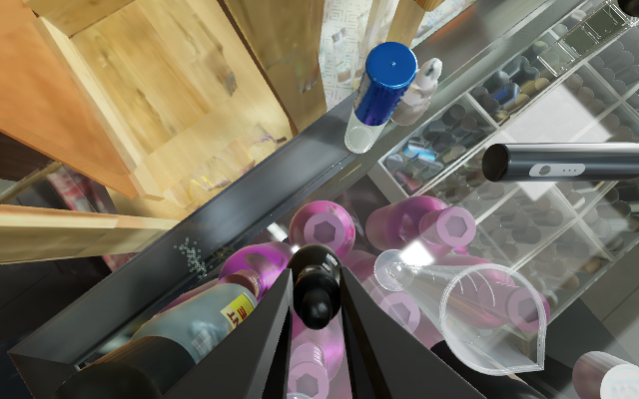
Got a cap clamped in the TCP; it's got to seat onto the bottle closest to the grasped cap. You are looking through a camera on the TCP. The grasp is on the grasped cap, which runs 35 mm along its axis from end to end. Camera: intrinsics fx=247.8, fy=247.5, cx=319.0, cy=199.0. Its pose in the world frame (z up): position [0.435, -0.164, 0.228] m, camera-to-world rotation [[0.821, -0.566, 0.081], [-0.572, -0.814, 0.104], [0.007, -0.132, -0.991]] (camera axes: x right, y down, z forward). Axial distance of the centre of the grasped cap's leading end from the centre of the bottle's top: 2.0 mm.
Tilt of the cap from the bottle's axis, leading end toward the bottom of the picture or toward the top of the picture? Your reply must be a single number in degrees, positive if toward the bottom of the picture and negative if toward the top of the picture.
0

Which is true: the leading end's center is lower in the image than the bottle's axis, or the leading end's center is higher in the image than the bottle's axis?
lower

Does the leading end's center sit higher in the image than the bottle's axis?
no

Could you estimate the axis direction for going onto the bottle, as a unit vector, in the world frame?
[0.00, 0.00, -1.00]

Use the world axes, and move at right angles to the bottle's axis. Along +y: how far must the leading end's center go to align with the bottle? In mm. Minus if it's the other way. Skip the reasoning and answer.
3.5

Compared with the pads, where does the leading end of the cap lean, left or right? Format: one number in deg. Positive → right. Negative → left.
1

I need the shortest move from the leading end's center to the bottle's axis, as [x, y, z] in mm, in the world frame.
[0.6, 3.5, 0.0]
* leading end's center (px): (316, 292)
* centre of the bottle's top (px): (313, 284)
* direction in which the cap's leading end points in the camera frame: [0.00, 0.13, 0.99]
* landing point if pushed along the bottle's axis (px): (316, 291)
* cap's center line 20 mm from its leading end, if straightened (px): (316, 304)
